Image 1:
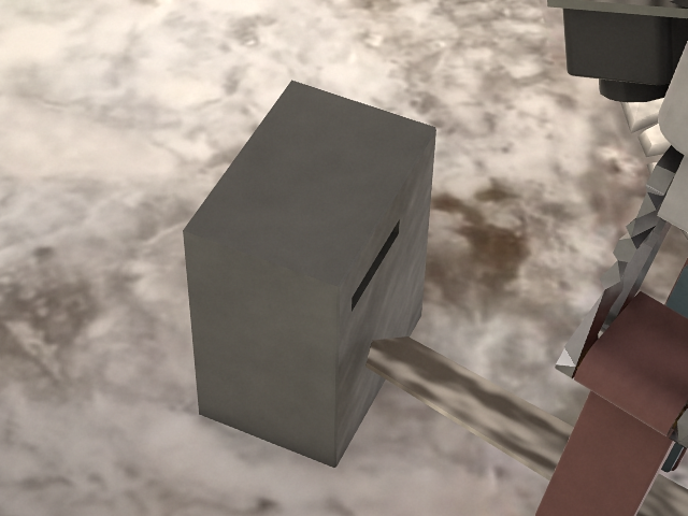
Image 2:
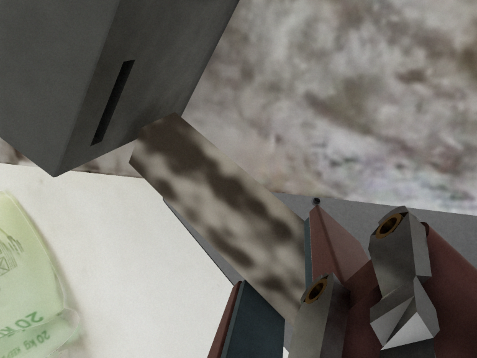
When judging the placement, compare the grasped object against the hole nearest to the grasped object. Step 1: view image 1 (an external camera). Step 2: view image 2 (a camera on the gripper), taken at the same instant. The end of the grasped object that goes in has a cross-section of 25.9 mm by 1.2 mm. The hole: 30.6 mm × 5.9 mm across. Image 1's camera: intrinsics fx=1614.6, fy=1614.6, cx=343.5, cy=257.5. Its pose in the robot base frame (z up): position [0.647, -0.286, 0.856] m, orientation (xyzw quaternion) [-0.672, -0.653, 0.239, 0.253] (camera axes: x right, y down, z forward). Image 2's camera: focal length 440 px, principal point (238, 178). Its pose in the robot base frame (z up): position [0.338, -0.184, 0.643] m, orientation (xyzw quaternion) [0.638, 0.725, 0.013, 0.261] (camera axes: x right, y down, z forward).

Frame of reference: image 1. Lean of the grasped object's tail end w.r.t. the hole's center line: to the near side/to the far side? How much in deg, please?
near side, 4°
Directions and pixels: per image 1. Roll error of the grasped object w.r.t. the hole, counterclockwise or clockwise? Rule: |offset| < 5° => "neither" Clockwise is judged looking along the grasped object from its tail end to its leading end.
clockwise
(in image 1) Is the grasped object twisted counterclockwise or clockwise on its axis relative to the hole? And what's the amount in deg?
clockwise, 27°
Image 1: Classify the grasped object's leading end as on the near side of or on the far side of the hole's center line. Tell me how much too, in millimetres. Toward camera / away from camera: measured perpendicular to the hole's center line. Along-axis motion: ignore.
far side, 7 mm
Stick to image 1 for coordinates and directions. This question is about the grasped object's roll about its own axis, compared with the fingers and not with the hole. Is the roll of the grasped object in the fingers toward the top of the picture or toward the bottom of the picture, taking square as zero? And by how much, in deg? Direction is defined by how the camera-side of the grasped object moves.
up, 15°
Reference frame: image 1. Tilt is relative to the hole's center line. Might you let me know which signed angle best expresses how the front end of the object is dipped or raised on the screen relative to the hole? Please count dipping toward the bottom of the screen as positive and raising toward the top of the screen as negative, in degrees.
-9°
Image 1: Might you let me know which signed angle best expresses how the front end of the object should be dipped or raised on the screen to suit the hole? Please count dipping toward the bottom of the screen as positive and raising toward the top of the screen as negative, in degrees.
+9°
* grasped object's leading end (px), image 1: (371, 342)
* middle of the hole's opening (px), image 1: (375, 264)
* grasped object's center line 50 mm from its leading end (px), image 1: (533, 436)
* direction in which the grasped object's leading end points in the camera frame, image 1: [-0.82, -0.46, 0.33]
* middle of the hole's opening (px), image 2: (111, 104)
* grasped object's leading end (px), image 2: (141, 127)
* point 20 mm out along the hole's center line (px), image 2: (164, 142)
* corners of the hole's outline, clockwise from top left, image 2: (123, 61), (135, 59), (101, 141), (90, 146)
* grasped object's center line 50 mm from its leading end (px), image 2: (246, 224)
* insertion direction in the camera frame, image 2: [-0.81, -0.58, 0.10]
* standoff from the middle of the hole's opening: 4 mm
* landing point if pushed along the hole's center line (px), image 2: (131, 120)
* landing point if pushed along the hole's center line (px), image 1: (356, 336)
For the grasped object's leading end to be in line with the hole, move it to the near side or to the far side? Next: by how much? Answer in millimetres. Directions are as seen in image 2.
near side, 21 mm
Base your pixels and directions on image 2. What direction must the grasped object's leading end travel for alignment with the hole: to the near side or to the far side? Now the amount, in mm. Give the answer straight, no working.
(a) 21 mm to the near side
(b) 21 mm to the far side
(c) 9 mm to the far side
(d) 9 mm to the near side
a
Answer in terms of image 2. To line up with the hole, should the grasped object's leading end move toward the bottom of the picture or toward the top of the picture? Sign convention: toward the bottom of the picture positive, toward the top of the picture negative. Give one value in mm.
-1
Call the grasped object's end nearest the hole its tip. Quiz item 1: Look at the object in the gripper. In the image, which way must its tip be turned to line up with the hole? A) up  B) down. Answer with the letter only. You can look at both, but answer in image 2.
B
